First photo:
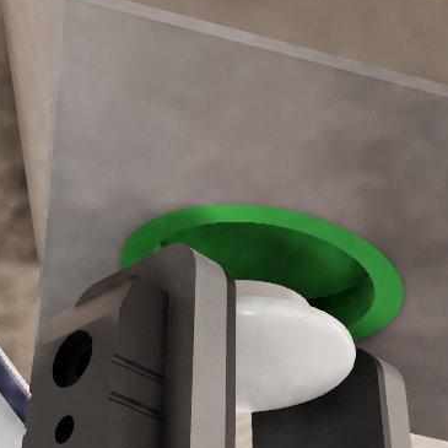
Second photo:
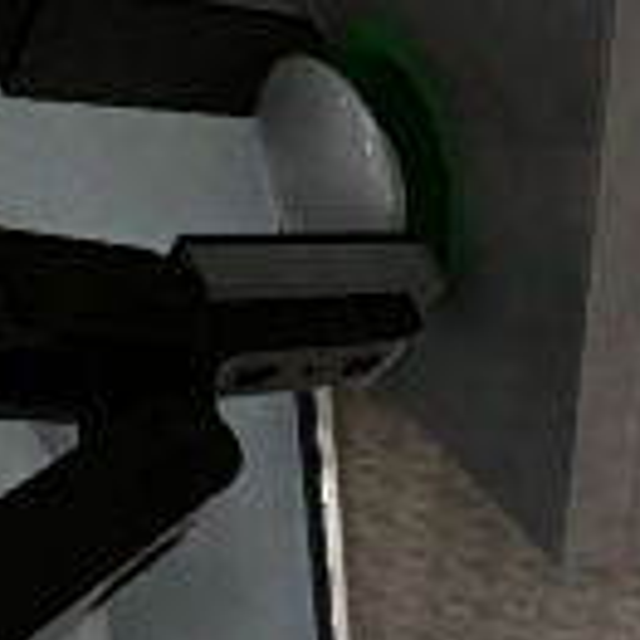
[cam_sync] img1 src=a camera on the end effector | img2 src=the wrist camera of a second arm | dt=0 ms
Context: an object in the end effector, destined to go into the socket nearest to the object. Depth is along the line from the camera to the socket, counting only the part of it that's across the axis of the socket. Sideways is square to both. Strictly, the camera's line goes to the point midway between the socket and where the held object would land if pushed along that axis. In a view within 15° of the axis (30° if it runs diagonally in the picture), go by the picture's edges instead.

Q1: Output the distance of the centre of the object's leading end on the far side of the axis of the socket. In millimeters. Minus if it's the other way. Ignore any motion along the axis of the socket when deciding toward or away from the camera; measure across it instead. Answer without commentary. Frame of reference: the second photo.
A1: 2
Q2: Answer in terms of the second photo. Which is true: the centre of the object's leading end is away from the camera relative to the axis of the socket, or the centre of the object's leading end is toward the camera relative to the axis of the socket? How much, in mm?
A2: 2 mm away
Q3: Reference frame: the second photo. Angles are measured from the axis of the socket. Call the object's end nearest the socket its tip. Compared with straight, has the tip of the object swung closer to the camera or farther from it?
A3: farther
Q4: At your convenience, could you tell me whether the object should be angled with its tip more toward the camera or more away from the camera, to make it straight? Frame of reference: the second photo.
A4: Toward
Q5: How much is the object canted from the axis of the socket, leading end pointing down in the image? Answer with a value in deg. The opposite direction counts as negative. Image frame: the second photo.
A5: 0
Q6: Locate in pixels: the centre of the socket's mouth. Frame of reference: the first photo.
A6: (259, 285)
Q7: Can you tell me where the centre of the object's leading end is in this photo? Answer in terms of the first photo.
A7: (240, 317)
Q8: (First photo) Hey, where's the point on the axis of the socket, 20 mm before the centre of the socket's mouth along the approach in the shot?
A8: (238, 425)
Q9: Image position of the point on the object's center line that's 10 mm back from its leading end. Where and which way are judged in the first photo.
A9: (241, 386)
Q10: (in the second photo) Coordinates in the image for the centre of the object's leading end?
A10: (363, 178)
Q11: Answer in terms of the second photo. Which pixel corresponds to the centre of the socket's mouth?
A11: (397, 172)
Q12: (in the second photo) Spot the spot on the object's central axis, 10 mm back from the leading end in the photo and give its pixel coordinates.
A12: (301, 175)
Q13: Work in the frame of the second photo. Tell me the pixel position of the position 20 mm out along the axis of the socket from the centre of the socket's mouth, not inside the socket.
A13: (260, 164)
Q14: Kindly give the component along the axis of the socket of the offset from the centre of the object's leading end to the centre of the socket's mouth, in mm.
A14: 4
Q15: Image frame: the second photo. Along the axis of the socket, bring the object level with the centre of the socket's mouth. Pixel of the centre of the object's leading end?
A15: (391, 180)
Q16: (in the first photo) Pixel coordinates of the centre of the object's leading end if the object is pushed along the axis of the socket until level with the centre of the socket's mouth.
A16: (244, 289)
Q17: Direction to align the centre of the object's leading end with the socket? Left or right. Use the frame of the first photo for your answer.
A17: Right
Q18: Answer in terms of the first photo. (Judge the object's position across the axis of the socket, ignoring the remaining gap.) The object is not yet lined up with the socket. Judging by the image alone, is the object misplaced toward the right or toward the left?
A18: Toward the left
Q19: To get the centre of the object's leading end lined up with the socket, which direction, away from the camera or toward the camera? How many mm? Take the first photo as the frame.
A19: 2 mm toward
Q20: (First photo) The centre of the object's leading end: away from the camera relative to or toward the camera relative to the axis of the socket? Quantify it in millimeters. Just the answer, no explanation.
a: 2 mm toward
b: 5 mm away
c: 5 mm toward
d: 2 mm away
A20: d
